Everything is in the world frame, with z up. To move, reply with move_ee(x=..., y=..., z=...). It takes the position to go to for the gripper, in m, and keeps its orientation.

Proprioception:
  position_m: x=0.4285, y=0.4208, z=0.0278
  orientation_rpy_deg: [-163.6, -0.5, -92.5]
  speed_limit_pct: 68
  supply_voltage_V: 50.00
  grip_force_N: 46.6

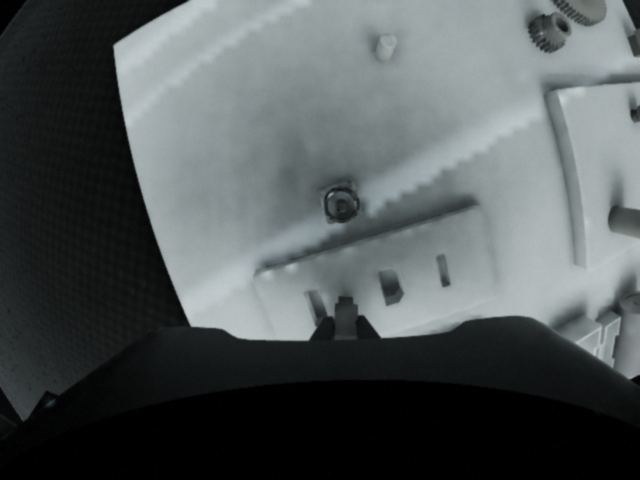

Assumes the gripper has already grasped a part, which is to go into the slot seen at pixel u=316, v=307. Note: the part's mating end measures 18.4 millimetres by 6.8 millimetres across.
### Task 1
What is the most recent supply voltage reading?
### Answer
50.00 V

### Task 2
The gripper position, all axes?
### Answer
x=0.4285, y=0.4208, z=0.0278

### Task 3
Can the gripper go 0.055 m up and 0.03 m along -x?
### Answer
move_ee(x=0.3985, y=0.4208, z=0.0828)
